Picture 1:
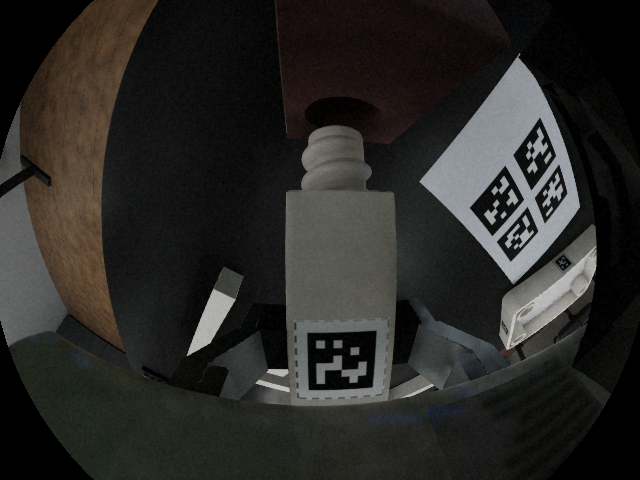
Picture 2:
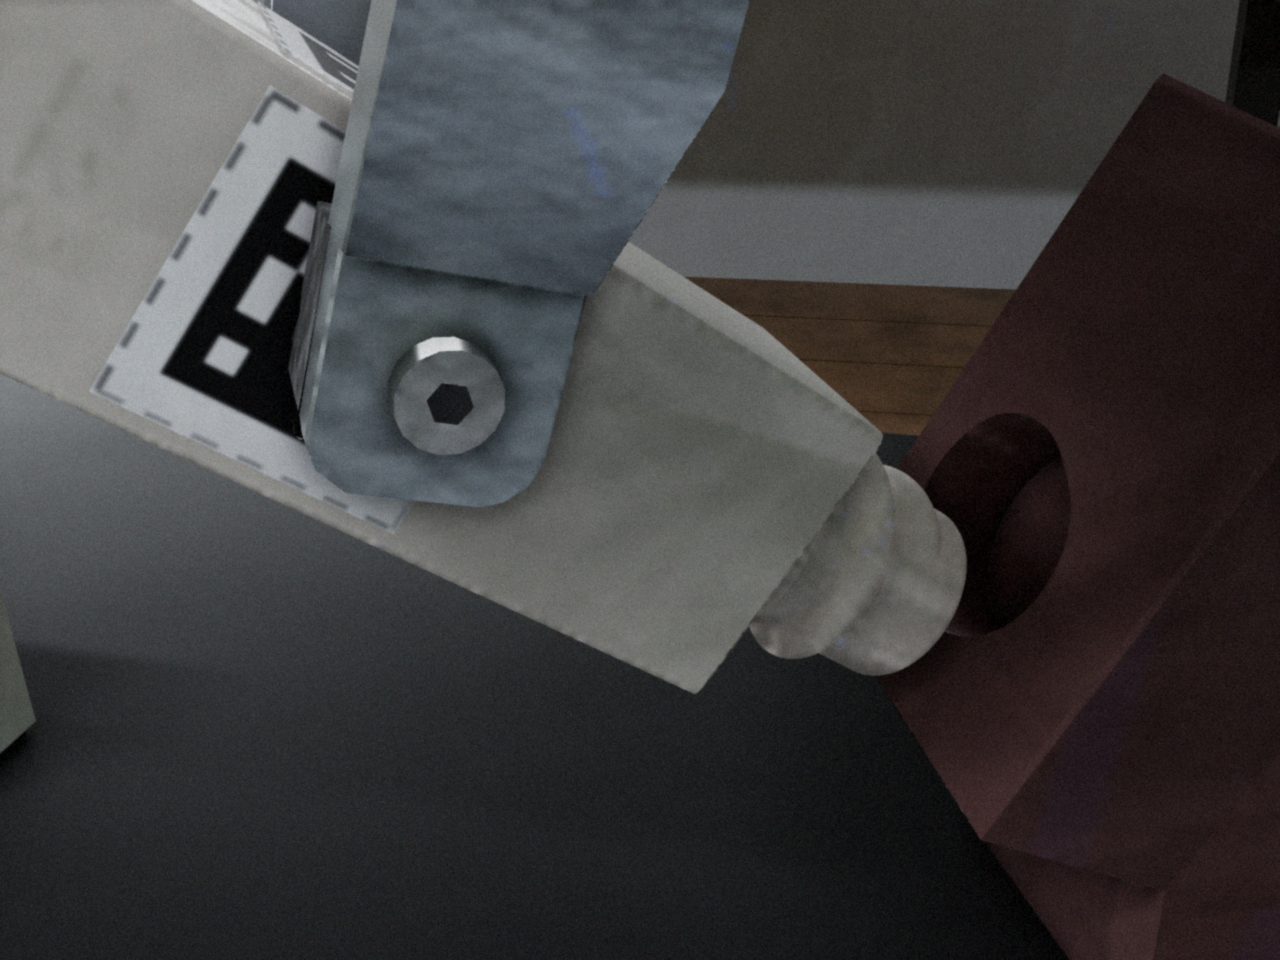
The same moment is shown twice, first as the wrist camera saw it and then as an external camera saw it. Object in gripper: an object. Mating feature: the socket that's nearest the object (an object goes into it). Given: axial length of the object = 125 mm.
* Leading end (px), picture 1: (335, 138)
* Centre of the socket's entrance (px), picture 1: (343, 115)
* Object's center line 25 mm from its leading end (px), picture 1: (337, 201)
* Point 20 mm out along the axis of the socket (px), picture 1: (345, 171)
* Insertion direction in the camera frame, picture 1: [0.00, -1.00, -0.06]
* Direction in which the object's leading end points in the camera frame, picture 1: [-0.01, -1.00, 0.07]
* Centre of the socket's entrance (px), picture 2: (988, 521)
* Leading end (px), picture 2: (899, 592)
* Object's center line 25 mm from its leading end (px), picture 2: (734, 501)
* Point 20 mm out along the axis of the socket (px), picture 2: (849, 464)
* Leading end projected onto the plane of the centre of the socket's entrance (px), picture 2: (925, 602)
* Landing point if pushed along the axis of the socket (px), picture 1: (335, 129)

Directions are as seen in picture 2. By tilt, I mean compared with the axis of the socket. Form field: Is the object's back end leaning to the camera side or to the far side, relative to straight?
The back end leans 2° to the camera side.

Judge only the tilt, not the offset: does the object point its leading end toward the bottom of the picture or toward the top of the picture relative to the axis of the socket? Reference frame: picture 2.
Down

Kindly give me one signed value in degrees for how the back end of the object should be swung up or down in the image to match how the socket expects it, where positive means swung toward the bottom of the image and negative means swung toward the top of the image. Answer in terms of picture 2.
+7°

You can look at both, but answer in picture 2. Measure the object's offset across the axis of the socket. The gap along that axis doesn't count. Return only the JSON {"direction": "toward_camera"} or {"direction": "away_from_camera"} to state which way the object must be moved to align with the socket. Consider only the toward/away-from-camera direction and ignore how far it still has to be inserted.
{"direction": "toward_camera"}

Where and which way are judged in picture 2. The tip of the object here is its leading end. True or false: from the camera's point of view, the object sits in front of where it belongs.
False

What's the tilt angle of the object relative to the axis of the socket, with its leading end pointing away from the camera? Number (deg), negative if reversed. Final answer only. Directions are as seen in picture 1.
7

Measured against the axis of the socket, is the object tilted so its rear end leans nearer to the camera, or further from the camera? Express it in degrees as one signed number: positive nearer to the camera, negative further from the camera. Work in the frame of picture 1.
7
